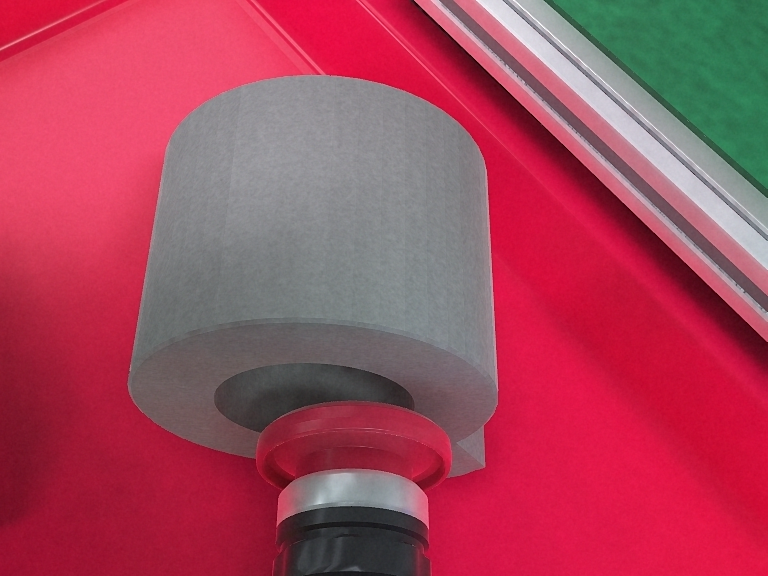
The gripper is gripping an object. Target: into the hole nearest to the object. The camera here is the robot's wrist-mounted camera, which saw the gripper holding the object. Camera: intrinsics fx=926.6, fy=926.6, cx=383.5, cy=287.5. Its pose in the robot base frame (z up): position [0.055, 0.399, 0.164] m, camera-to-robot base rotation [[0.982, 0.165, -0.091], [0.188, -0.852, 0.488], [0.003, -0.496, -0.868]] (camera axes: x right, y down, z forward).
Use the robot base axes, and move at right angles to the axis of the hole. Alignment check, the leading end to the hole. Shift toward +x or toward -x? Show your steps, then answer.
Move to the right ≈ -8.4 mm, along [0.98, 0.17, -0.06]
Move away from the viewer ≈ -1.5 mm, along [-0.06, -0.01, -1.00]
x: -8.4 × 0.98 + -1.5 × -0.06 = -8.1 mm
=> -x

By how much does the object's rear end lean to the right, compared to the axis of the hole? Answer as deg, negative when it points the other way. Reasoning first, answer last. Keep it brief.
Leading end at (354, 432)
20 mm back along its center line: (352, 528)
If it were straight, that would be at (351, 530)
The difference has a component of 1.1 px to the right
At about 5.19 px/mm, that's 1.1 / 5.19 = 0.2 mm
Its rear end leans asin(0.2 / 20) = 1° that way, so its leading end points to the left
=> 1

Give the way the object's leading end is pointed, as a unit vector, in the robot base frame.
[-0.19, 0.98, -0.06]

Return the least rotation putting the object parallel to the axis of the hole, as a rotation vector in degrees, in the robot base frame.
[3, 1, -1]

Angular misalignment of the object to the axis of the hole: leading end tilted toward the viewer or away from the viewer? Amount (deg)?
3° away

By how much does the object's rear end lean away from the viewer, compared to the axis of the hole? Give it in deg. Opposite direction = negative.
-3

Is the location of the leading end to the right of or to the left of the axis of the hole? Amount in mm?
8.4 mm right

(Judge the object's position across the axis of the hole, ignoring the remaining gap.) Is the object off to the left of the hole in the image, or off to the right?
It's off to the right.

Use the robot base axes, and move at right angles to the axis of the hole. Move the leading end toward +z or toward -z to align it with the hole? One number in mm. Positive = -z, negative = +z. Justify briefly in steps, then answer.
Move to the right ≈ -8.4 mm, along [0.98, 0.17, -0.06]
Move away from the viewer ≈ -1.5 mm, along [-0.06, -0.01, -1.00]
z: -8.4 × -0.06 + -1.5 × -1.0 = 2.0 mm
=> -2.0
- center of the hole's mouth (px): (314, 405)
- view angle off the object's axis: 66°
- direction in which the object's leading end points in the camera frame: [0.00, -0.84, 0.55]
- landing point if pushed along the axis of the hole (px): (355, 409)
